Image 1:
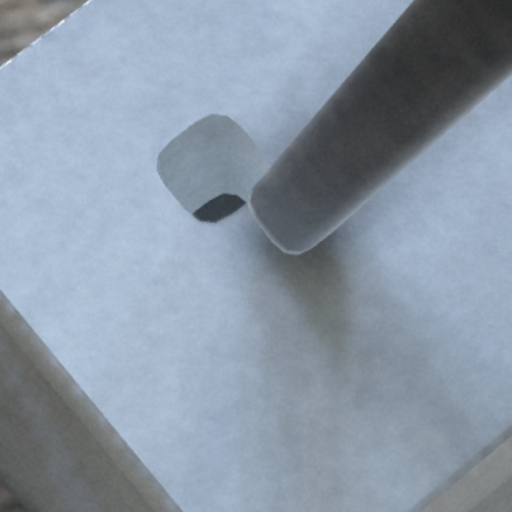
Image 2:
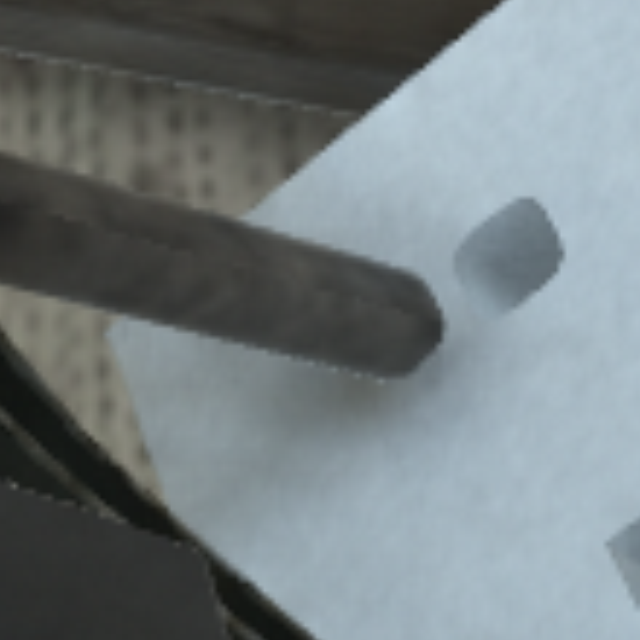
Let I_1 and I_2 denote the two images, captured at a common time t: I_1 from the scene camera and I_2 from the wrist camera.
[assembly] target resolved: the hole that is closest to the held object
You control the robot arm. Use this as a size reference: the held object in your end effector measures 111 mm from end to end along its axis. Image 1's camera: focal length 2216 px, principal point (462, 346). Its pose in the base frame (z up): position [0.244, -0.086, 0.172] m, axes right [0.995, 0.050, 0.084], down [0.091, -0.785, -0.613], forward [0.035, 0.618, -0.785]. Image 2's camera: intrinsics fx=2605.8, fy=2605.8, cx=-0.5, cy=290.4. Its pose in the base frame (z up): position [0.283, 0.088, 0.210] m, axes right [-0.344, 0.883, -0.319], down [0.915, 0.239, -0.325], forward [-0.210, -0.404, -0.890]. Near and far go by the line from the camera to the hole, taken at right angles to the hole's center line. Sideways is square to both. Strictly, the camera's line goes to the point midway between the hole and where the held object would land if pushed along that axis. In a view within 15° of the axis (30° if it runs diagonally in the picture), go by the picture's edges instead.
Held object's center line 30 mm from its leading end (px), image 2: (108, 248)

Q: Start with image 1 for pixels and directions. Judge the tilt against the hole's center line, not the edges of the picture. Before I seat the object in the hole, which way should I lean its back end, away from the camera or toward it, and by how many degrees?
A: Away from the camera, by 5 degrees.

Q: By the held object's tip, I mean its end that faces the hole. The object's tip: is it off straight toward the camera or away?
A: Away, by 5°.

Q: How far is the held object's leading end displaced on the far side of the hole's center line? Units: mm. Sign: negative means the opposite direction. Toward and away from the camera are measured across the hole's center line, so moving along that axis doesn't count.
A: -5.2

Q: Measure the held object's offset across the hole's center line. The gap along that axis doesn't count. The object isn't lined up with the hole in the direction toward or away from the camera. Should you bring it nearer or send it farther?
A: Farther
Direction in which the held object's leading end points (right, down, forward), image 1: [-0.27, 0.13, 0.95]
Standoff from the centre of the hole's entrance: 3.3 mm
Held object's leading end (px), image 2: (410, 329)
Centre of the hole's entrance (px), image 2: (507, 258)
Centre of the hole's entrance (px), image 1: (213, 168)
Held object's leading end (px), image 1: (294, 208)
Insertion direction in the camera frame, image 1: [-0.07, 0.21, 0.98]
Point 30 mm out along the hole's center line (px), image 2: (255, 80)
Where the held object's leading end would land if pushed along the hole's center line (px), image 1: (294, 218)

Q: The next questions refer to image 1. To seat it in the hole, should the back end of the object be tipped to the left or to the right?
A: left

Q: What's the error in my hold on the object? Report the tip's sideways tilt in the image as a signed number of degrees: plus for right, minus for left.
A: -11°
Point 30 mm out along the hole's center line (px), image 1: (195, 51)
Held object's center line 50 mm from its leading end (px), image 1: (447, 54)
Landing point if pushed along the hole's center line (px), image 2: (436, 346)

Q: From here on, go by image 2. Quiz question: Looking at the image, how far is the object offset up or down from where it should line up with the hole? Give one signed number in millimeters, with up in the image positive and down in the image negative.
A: -8.3 mm

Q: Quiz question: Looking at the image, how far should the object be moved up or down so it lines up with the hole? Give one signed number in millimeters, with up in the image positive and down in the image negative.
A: +8.3 mm

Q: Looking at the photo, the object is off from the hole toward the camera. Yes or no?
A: No
